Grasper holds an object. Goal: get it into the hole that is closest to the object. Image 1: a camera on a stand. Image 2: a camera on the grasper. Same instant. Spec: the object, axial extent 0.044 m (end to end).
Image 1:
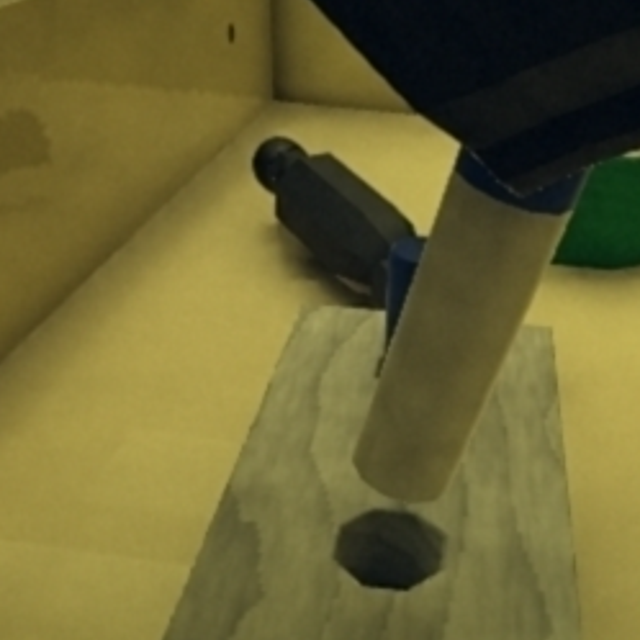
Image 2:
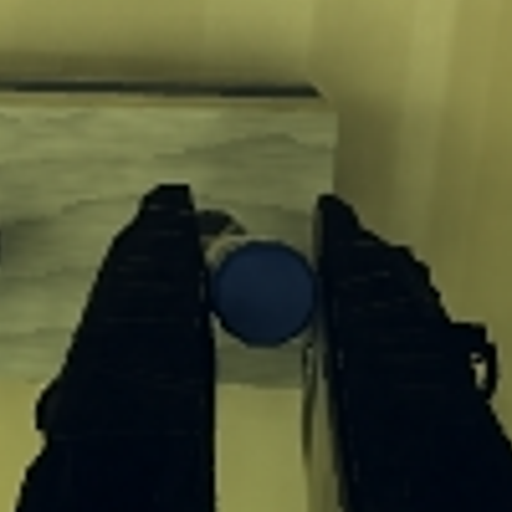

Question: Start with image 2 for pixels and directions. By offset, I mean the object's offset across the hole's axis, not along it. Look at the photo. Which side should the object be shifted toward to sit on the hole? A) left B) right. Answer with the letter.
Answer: A

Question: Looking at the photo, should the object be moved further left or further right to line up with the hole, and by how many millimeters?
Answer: Further left, 2.6 mm

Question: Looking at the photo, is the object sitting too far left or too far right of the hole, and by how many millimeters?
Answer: Too far right, 2.6 mm

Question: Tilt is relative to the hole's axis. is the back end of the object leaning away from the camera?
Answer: no
